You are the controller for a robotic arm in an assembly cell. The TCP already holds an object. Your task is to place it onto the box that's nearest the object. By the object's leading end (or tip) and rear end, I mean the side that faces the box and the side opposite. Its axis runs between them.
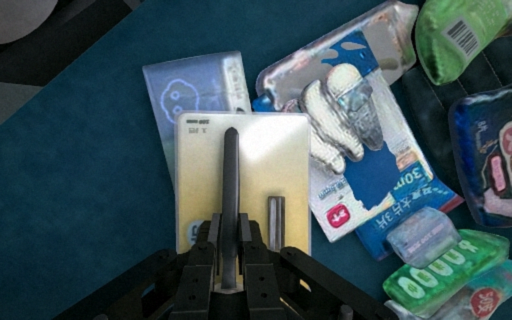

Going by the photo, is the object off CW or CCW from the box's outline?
It's off 11° CW.

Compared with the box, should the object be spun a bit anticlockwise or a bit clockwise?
anticlockwise

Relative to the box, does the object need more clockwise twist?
No.

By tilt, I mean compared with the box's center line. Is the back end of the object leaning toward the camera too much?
Yes

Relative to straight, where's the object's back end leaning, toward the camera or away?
It's leaning toward the camera.

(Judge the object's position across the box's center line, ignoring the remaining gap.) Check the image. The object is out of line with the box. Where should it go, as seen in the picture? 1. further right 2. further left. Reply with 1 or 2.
2
